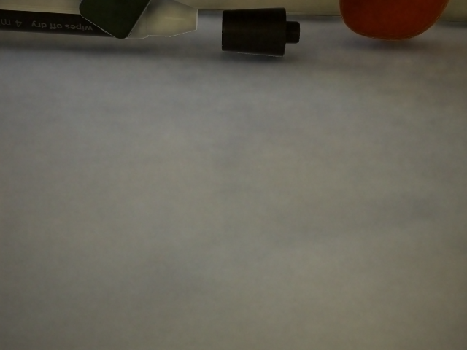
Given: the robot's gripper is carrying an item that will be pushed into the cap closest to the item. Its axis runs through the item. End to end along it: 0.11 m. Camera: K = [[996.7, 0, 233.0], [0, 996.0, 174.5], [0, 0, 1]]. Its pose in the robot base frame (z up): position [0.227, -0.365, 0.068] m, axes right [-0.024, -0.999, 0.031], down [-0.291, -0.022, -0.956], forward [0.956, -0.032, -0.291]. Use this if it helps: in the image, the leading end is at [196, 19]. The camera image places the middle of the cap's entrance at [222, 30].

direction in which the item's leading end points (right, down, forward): [1.00, 0.07, -0.04]
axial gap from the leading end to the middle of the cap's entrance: 10 mm
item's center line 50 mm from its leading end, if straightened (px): [67, 16]
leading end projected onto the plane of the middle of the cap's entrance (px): [222, 20]
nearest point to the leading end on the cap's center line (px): [196, 30]
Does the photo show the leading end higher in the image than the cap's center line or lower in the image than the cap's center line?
higher
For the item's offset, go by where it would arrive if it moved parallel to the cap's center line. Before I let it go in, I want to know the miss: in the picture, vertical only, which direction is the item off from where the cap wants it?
Up
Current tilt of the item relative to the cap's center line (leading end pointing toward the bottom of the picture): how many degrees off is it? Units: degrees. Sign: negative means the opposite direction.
2
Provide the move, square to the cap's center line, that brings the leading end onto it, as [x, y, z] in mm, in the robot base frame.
[-6.5, 0.0, -3.1]
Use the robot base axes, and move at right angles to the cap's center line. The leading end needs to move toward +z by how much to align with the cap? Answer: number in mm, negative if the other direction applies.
-3
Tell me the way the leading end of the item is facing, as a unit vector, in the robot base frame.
[-0.08, -1.00, -0.02]
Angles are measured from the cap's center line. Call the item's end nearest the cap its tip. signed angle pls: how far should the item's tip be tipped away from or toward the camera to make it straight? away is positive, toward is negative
+4°
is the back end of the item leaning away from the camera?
yes
